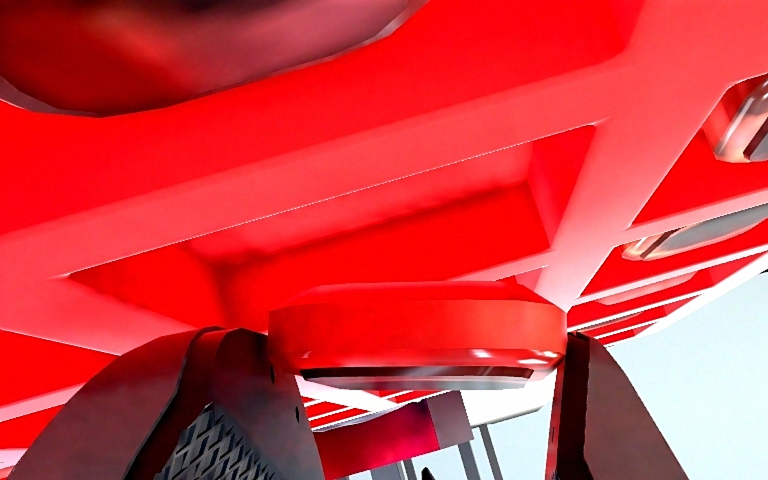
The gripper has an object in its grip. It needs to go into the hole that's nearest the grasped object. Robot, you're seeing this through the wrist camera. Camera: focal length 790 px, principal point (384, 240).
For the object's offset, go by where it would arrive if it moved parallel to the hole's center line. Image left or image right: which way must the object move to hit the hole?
Image left
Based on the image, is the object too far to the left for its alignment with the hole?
No
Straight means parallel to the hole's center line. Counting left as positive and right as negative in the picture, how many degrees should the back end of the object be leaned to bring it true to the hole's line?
-16°
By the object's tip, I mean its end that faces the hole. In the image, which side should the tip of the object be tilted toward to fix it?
Left
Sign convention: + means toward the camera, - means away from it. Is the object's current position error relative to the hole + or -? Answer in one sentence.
The error is -.
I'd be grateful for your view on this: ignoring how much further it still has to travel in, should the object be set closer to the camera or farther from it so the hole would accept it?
closer
